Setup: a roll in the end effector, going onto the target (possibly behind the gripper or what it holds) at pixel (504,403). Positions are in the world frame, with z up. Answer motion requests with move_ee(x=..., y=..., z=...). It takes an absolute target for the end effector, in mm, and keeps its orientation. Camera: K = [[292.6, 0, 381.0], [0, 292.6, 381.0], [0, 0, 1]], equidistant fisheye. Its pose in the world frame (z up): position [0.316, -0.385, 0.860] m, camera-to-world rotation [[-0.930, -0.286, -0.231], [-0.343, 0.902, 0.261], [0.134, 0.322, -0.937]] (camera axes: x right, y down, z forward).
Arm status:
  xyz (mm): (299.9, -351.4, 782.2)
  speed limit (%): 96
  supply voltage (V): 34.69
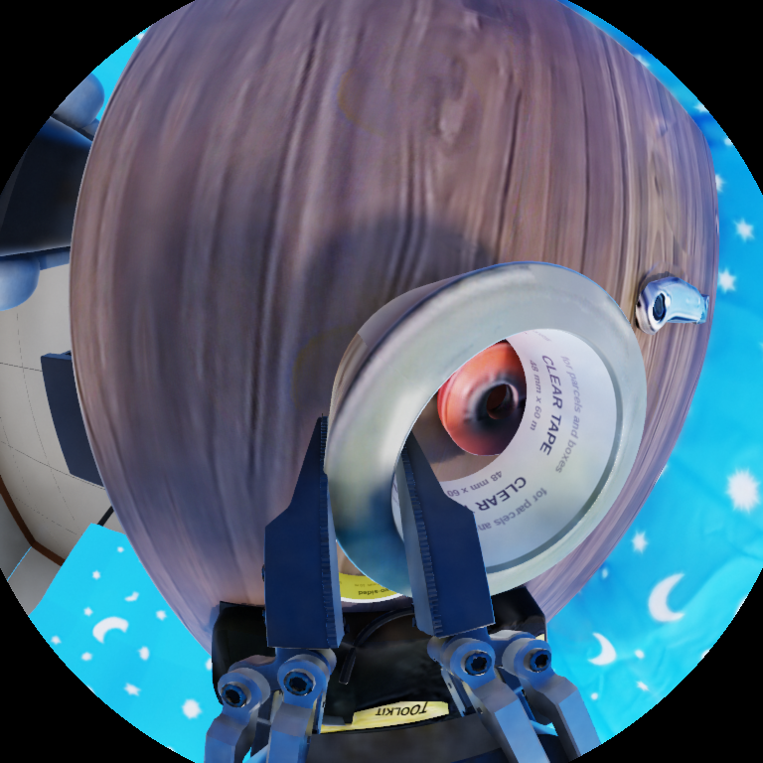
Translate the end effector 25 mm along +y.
move_ee(x=299.9, y=-326.4, z=782.2)

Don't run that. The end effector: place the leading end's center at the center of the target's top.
move_ee(x=267.6, y=-358.9, z=773.4)
